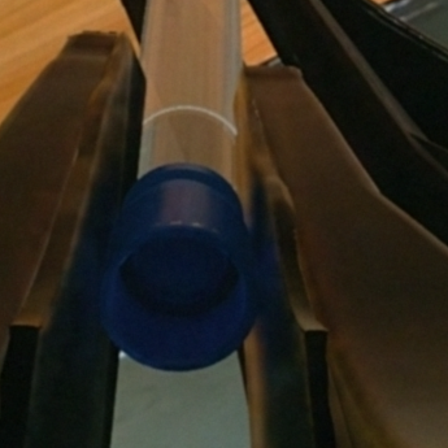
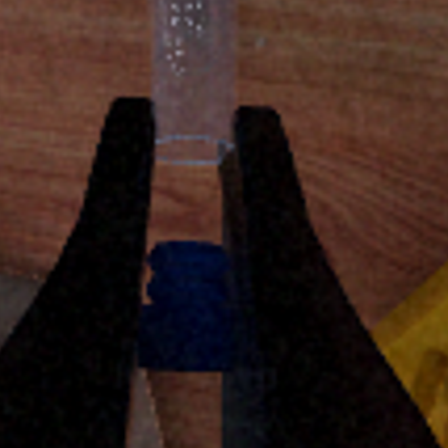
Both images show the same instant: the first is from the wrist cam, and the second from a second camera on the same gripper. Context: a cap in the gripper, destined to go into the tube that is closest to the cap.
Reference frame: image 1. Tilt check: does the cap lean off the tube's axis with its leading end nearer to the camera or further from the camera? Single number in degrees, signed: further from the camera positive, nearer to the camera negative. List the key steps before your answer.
Leading end at (182, 212)
10 mm back along its center line: (179, 262)
If it were straight, that would be at (179, 273)
The difference has a component of 10.7 px nearer to the camera
At about 10.26 px/mm, that's 10.7 / 10.26 = 1.0 mm
Its rear end leans asin(1.0 / 10) = 6° that way, so its leading end points further from the camera
=> +6
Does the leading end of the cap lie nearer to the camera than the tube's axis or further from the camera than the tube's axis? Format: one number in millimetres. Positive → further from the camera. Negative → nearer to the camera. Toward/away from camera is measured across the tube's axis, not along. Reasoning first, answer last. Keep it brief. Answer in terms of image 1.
Image 1: leading end at (182, 212), tube at (185, 160)
Image 2: leading end at (188, 245), tube at (191, 151)
Let g be the gap along the axis, d the offset away from image 1's camera, and s the offset to the right in image 1
s ≈ 0.0 mm
In image 1 it looks 4.6 mm out along the axis: 0.48 g + 0.88 d = 4.6
In image 2 it looks 12.6 mm out along the axis: 0.95 g - 0.3 d - 0.03 s = 12.6
Solving: g = 12.7 mm, d = -1.7 mm
=> -1.7
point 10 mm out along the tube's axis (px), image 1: (182, 213)
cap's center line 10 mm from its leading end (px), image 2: (186, 319)
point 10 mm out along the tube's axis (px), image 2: (190, 223)
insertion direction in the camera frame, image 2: [0.01, -0.92, 0.39]
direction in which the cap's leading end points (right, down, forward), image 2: [0.02, -0.96, 0.29]
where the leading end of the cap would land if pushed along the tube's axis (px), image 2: (190, 155)
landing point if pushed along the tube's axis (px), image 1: (186, 146)
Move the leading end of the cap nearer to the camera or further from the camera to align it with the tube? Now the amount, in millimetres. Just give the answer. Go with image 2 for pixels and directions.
1.6 mm nearer
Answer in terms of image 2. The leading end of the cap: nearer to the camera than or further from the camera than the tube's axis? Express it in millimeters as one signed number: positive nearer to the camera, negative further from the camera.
-1.6
